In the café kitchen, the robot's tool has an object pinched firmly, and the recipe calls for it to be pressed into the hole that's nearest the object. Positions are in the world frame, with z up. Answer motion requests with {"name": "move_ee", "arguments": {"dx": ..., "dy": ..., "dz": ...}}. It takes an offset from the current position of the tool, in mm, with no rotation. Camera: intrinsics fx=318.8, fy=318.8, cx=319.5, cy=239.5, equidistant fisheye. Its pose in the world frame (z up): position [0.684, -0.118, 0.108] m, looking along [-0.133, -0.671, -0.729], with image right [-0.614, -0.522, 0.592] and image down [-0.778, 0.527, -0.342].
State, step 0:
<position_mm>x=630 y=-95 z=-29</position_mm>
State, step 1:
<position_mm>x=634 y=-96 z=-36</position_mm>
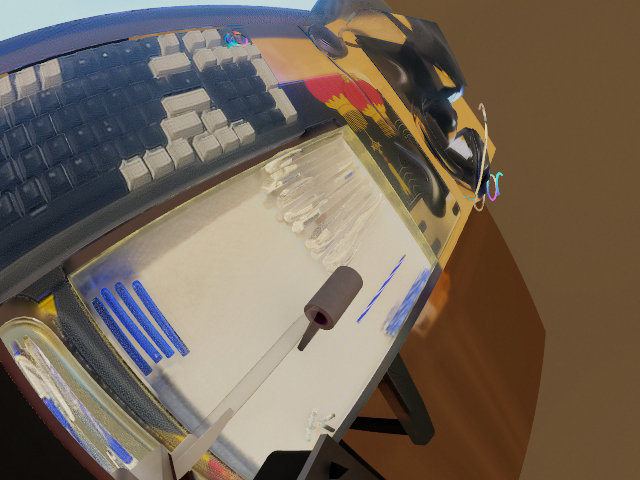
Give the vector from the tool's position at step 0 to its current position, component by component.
x=4 y=-1 z=-7

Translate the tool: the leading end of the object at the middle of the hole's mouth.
{"name": "move_ee", "arguments": {"dx": -8, "dy": -2, "dz": -8}}
